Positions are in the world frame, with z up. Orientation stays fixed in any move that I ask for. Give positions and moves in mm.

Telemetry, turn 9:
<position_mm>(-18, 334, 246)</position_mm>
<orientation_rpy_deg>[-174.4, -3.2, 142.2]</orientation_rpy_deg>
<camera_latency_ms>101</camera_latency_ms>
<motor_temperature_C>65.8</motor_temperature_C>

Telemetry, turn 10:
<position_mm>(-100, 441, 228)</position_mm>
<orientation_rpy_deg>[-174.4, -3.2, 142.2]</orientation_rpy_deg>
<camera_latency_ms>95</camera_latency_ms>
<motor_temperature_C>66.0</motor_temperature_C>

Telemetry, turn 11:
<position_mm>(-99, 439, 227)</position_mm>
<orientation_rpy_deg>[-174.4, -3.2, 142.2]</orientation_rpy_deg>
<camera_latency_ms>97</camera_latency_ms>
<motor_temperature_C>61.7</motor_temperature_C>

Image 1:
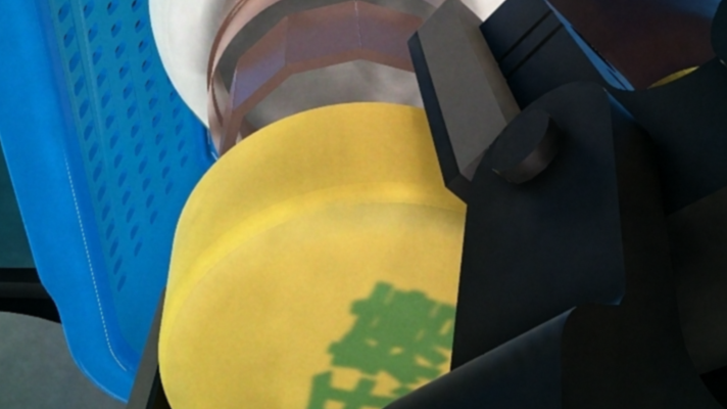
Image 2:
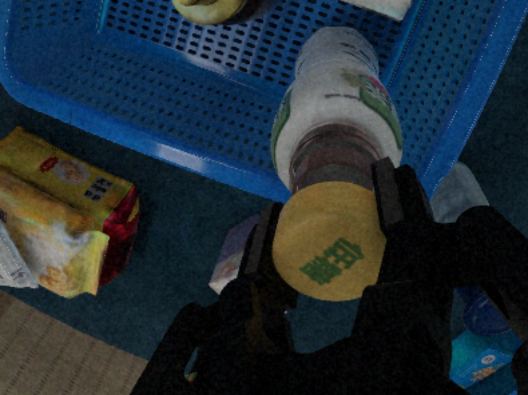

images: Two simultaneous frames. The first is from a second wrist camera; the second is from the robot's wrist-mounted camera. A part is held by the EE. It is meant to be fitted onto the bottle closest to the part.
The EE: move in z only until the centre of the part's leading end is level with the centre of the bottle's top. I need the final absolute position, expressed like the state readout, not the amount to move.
(-99, 439, 209)

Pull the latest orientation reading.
[-174.4, -3.2, 142.2]

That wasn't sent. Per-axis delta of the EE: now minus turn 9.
(-81, 105, -19)

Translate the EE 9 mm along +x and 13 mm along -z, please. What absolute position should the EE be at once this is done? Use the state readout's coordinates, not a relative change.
(-90, 439, 214)
